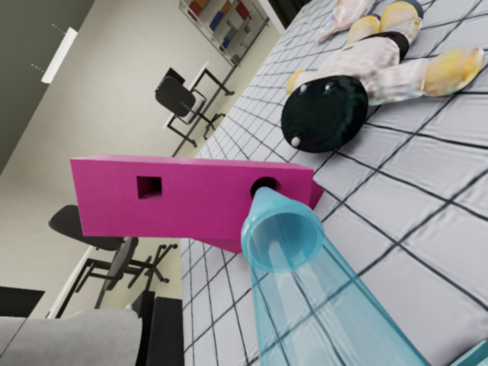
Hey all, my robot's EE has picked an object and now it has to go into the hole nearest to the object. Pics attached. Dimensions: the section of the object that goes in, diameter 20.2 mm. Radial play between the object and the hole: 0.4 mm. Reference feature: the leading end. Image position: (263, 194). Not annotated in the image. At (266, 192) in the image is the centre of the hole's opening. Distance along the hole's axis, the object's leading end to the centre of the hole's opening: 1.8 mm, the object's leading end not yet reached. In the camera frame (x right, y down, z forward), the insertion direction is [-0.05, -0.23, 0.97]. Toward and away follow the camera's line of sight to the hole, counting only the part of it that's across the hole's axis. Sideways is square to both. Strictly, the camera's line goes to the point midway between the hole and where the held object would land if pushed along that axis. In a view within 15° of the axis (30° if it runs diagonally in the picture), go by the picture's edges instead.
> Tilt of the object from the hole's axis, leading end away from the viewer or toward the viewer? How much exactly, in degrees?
6° toward
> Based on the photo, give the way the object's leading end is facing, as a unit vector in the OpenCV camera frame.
[-0.06, -0.34, 0.94]
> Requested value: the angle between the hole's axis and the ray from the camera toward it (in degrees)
20
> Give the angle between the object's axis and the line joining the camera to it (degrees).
26
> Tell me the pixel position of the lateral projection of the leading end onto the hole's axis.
(266, 193)
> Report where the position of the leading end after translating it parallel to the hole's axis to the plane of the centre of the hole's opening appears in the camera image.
(263, 193)
